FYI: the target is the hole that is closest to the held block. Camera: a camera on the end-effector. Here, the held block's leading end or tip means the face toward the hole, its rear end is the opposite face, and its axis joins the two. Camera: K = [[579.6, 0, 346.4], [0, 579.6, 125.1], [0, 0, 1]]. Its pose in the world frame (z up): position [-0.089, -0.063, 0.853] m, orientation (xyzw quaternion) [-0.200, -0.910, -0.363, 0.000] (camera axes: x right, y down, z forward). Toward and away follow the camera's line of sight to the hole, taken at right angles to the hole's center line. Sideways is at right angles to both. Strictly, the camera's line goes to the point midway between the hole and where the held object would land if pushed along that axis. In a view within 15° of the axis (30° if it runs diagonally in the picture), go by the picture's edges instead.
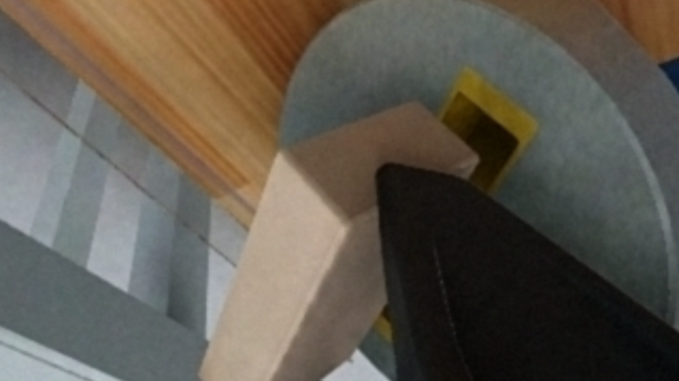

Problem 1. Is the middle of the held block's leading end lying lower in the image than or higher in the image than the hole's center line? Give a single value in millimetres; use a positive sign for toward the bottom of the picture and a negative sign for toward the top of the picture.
0
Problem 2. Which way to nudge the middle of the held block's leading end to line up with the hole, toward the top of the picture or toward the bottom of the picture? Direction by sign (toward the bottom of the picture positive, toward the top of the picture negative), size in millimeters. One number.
0
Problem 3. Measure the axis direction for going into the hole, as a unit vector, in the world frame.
[-0.64, 0.54, -0.55]
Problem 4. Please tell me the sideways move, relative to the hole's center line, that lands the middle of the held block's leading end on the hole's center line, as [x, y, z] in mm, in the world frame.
[4.0, 3.5, -1.2]
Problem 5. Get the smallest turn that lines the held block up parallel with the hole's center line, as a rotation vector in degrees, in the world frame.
[0, 0, 0]
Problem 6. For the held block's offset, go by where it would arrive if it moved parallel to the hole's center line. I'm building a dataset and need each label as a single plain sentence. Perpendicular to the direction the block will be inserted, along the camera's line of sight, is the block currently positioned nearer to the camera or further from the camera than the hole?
It is positioned nearer to the camera.
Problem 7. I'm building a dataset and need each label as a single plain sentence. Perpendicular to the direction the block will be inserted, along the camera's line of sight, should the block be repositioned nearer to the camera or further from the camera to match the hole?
It should be repositioned further from the camera.
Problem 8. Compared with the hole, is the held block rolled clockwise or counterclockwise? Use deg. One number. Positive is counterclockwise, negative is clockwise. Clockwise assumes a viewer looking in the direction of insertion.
-1
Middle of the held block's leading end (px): (380, 246)
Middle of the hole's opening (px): (422, 224)
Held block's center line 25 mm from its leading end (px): (271, 311)
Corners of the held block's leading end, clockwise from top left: (418, 97), (485, 157), (352, 358), (310, 305)
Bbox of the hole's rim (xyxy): [353, 89, 521, 329]
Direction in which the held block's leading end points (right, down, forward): [0.70, -0.25, 0.67]
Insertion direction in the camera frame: [0.70, -0.25, 0.67]
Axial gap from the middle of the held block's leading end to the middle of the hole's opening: 17 mm
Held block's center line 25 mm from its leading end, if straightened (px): (271, 310)
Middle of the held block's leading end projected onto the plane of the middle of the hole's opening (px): (437, 213)
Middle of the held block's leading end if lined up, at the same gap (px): (365, 257)
